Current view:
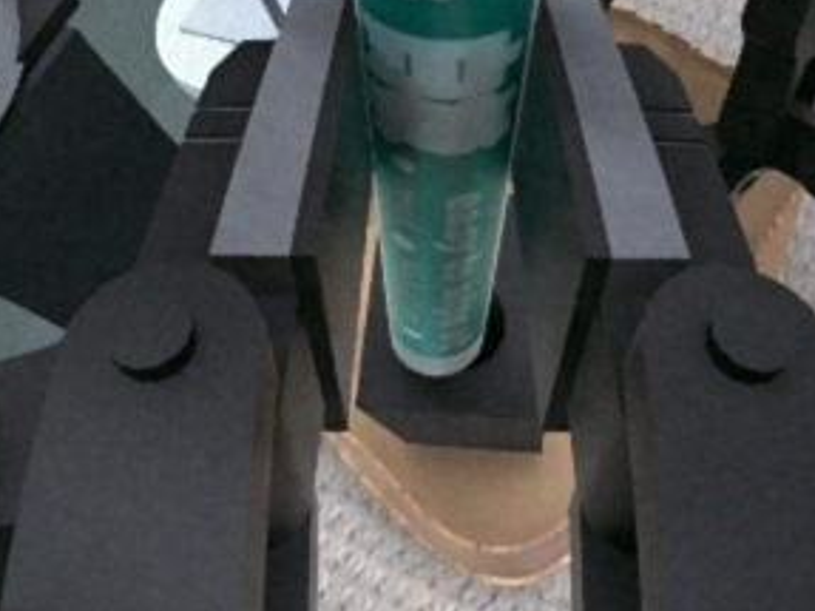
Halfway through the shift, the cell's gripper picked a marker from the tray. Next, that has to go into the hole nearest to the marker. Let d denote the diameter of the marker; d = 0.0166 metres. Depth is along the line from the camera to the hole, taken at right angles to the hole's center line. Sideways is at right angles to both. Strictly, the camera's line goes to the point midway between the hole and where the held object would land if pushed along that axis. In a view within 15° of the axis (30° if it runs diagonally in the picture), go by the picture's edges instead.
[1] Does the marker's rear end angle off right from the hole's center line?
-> Yes
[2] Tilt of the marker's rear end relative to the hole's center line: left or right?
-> Right
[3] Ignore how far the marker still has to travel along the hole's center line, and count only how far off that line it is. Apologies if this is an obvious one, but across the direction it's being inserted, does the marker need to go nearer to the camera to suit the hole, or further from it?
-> further
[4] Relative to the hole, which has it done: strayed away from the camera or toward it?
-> toward
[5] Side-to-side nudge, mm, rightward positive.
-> 4 mm
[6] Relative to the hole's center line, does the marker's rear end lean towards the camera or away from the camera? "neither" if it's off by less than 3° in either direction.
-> neither
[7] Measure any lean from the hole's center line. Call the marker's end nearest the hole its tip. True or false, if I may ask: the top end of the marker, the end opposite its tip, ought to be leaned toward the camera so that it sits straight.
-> True
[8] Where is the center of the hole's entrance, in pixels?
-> (458, 324)
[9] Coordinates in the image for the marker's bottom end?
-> (437, 333)
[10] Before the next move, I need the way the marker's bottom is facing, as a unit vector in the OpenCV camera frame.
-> [0.00, 0.41, 0.91]
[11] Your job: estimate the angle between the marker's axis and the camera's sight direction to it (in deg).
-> 21.6
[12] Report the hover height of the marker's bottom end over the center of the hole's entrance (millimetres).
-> 5
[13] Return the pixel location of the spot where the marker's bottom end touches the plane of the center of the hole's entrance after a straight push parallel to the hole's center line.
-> (440, 340)
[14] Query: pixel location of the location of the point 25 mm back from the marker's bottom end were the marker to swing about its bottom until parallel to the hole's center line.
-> (413, 287)
